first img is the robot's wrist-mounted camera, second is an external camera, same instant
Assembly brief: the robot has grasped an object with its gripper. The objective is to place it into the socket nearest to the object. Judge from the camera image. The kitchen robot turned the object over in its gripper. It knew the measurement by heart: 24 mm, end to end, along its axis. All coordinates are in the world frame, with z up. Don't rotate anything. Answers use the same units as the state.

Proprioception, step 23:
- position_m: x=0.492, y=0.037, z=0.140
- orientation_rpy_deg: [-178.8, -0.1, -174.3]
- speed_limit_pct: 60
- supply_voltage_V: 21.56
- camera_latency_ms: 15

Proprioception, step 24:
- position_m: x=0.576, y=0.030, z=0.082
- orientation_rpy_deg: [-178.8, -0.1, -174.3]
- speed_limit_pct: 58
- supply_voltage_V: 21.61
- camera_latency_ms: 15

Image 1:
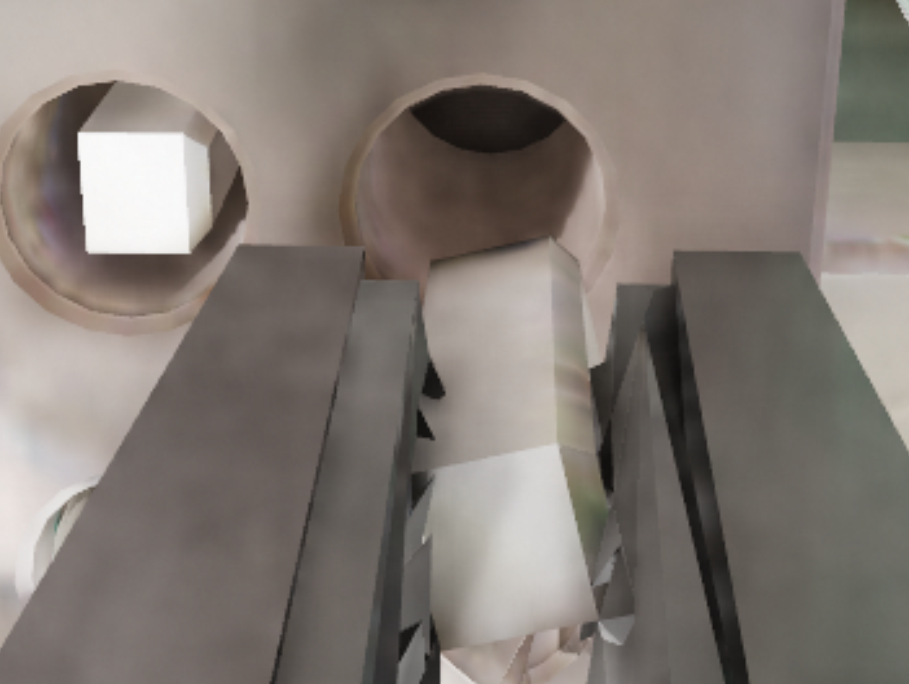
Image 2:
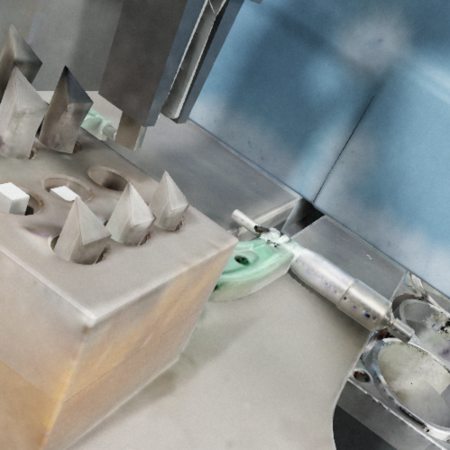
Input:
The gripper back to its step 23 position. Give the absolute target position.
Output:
x=0.492, y=0.037, z=0.140
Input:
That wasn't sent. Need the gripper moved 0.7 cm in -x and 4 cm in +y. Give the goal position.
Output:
x=0.569, y=0.070, z=0.082
